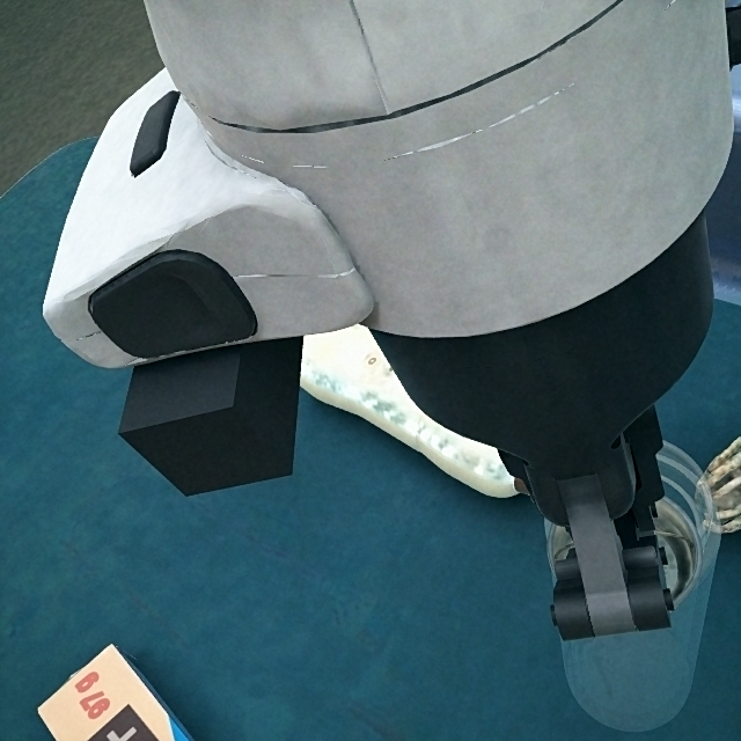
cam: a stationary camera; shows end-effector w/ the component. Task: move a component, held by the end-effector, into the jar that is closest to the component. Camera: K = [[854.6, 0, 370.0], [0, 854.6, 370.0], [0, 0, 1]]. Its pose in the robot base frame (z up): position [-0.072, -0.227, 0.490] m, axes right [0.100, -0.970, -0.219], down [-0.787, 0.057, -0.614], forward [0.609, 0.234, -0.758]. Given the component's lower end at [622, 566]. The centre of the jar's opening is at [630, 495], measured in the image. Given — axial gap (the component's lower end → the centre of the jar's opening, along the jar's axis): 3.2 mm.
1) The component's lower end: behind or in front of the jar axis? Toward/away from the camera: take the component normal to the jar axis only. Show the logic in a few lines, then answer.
Lower end at [622, 566], jar at [630, 495]
Gap along the axis ≈ 3.2 mm
Pushed straight in, it lands at [622, 570]
Its miss has a component of 75.1 px toward the viewer
Scale that way ≈ 2.42 px/mm
Offset = 75.1 / 2.42 = 31.0 mm
So: In front
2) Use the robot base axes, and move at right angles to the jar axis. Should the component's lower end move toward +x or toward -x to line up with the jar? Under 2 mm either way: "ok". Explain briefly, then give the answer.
Move to the right ≈ 2.6 mm, along [-0.09, -1.00, 0.00]
Move away from the viewer ≈ 31.0 mm, along [1.00, -0.09, 0.00]
x: 2.6 × -0.09 + 31.0 × 1.0 = 30.8 mm
So: +x
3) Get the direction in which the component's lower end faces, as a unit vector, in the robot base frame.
[-0.01, 0.02, -1.00]
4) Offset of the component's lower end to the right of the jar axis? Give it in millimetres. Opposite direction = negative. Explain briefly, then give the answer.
Lower end at [622, 566], jar at [630, 495]
Gap along the axis ≈ 3.2 mm
Pushed straight in, it lands at [622, 570]
Its miss has a component of 7.3 px to the left
Scale that way ≈ 2.81 px/mm
Offset = 7.3 / 2.81 = 2.6 mm
So: -2.6
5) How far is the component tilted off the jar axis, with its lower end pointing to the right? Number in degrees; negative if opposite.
-1
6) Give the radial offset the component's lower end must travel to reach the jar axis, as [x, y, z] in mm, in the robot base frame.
[30.7, -5.5, 0.0]
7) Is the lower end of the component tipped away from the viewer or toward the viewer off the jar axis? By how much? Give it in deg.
0 degrees
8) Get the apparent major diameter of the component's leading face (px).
126 px
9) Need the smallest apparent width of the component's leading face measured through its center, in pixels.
109 px
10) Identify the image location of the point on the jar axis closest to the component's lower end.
[631, 491]
